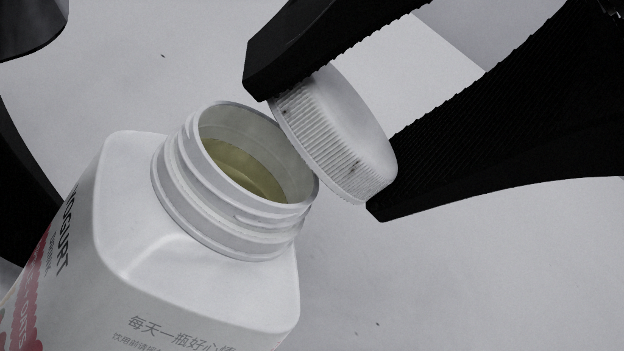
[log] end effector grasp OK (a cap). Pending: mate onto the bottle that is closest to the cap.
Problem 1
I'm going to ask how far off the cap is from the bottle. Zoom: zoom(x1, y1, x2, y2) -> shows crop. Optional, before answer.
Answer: zoom(140, 40, 450, 350)
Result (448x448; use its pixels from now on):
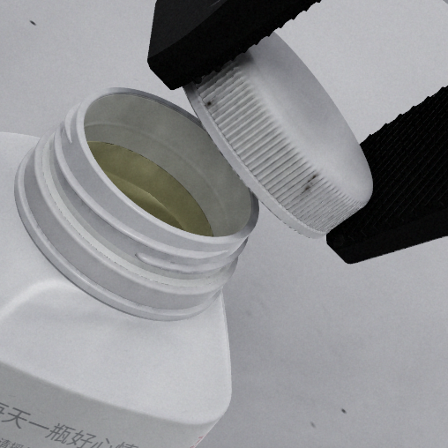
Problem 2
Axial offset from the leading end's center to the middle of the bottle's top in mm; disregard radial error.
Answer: 9 mm
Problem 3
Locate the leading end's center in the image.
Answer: (251, 140)
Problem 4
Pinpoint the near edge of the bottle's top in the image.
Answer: (133, 208)
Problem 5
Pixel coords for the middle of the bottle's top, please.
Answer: (171, 161)
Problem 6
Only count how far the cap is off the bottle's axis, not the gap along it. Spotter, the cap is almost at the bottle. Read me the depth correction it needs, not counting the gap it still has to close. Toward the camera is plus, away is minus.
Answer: +7 mm
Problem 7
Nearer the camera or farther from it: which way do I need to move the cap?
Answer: Nearer the camera.
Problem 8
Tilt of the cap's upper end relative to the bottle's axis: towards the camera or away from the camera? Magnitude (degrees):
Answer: 13° away
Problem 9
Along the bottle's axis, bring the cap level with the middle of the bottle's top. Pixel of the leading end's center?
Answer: (223, 175)
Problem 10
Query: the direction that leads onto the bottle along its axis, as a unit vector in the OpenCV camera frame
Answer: [-0.55, 0.67, 0.50]
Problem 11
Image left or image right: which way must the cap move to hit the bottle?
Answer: Image left
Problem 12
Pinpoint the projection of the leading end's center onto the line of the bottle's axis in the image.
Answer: (198, 125)
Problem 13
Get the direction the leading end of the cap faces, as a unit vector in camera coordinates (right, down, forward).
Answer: [-0.78, 0.57, 0.28]
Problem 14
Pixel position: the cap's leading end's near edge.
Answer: (236, 175)
